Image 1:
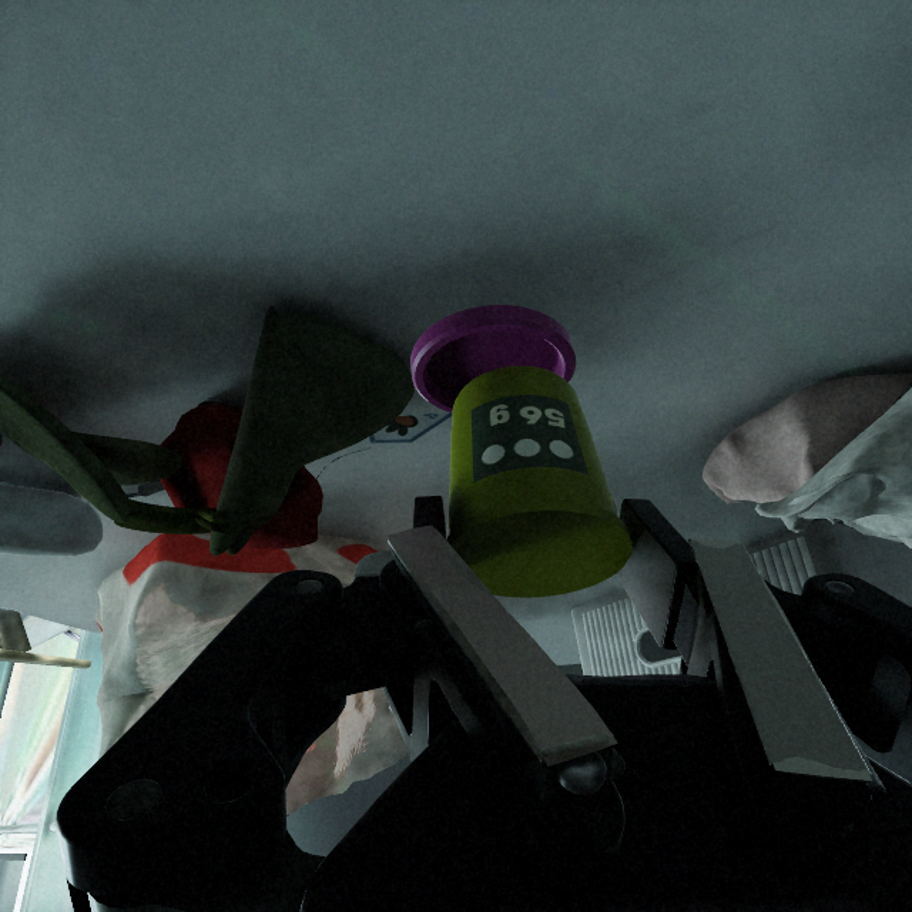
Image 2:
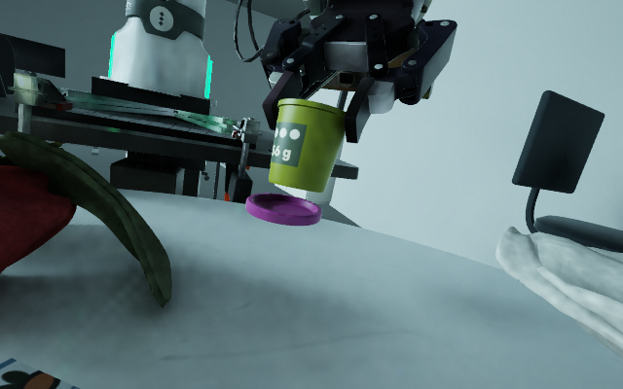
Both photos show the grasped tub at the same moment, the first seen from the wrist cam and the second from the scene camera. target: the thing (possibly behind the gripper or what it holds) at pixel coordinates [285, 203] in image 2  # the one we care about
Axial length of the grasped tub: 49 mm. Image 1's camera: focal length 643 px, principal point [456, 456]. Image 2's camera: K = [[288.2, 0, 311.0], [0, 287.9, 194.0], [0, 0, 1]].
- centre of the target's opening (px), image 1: [493, 376]
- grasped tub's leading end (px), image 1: [515, 408]
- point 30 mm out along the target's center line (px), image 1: [501, 463]
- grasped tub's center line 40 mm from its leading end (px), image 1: [526, 526]
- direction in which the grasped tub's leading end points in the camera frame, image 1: [-0.02, -0.81, 0.59]
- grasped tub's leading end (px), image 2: [296, 186]
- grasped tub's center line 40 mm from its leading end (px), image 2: [309, 125]
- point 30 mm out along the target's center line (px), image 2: [293, 158]
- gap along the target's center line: 12 mm
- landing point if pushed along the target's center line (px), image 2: [293, 205]
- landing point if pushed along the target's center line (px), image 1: [511, 374]
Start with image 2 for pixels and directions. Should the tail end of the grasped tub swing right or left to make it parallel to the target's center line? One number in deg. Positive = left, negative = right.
2
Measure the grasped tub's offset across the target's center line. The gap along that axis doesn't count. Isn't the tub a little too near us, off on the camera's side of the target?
Yes
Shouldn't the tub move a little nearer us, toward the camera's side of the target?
No
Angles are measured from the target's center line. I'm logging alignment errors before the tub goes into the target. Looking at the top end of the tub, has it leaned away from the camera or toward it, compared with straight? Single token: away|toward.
away
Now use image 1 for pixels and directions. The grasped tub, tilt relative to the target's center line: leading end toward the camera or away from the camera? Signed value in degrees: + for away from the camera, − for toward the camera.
8
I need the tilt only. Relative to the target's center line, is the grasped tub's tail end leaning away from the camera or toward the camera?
toward
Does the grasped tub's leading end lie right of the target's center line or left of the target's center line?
right
